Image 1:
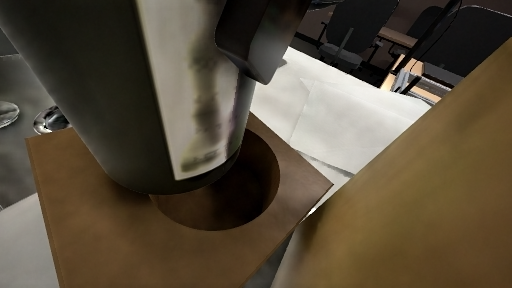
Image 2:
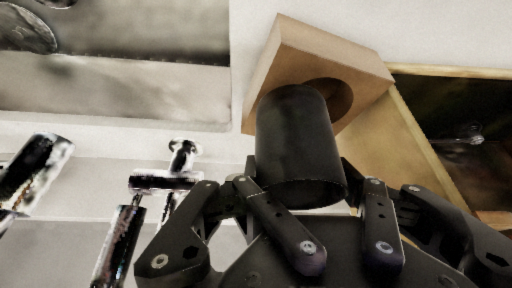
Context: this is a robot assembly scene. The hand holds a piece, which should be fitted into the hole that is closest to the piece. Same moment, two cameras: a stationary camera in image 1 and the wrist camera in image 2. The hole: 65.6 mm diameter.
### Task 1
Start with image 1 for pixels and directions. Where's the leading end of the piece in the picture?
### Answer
[178, 140]
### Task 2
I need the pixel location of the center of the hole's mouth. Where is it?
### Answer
[219, 163]
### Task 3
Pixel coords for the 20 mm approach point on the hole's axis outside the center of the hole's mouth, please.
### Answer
[223, 135]
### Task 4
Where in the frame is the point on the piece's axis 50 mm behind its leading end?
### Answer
[164, 33]
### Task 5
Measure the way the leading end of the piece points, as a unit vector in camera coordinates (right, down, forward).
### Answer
[-0.22, 0.67, 0.71]
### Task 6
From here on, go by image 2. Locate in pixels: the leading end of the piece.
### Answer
[289, 110]
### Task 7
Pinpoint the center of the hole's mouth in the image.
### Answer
[315, 107]
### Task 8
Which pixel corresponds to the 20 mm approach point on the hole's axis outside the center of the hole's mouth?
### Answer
[319, 123]
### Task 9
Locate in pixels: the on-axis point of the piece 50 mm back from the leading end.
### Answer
[295, 156]
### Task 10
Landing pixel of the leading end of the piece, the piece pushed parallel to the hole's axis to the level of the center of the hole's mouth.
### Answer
[289, 108]
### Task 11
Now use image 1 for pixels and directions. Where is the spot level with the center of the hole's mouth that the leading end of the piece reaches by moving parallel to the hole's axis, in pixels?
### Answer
[179, 142]
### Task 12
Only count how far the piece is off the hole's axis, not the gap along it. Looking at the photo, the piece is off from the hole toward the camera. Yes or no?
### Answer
No
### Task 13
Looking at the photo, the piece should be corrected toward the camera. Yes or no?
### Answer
Yes
